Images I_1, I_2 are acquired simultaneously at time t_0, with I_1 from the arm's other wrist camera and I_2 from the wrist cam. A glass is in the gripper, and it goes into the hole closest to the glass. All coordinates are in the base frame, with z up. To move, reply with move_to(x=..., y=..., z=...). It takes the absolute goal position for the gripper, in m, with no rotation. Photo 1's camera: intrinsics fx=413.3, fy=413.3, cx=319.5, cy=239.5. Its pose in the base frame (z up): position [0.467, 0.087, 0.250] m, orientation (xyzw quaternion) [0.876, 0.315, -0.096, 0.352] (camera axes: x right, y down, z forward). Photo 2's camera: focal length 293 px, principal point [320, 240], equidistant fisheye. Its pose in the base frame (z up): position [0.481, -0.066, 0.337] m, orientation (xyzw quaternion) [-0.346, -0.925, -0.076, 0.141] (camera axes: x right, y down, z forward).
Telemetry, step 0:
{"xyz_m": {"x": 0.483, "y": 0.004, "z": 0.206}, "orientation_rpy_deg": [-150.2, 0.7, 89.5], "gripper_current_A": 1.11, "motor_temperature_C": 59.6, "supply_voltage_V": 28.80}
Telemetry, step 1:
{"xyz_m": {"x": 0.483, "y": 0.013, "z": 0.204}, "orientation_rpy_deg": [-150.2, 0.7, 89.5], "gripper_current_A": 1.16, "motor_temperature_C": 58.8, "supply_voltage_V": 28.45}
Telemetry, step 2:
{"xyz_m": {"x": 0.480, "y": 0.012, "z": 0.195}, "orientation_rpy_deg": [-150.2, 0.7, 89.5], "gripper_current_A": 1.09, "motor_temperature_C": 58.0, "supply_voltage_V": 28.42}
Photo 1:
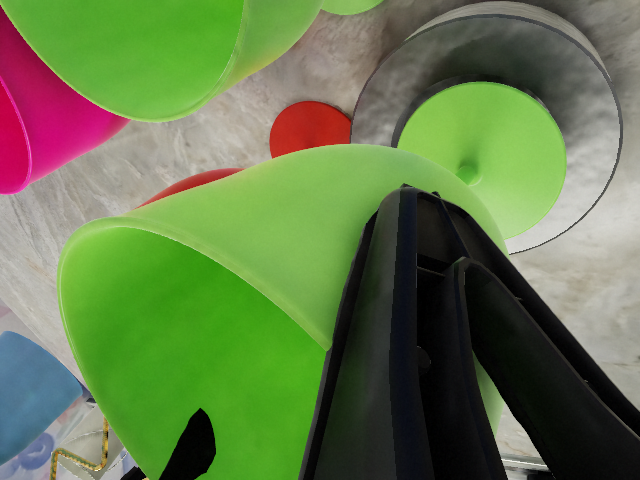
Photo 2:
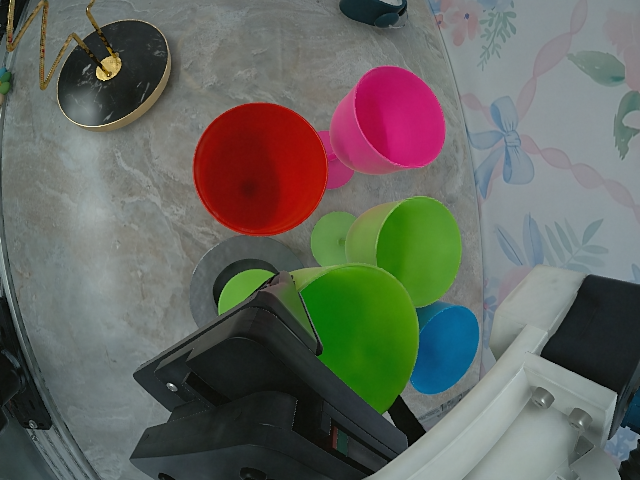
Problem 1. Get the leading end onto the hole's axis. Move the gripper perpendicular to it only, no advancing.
move_to(x=0.479, y=0.006, z=0.195)
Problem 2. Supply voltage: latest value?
28.42 V
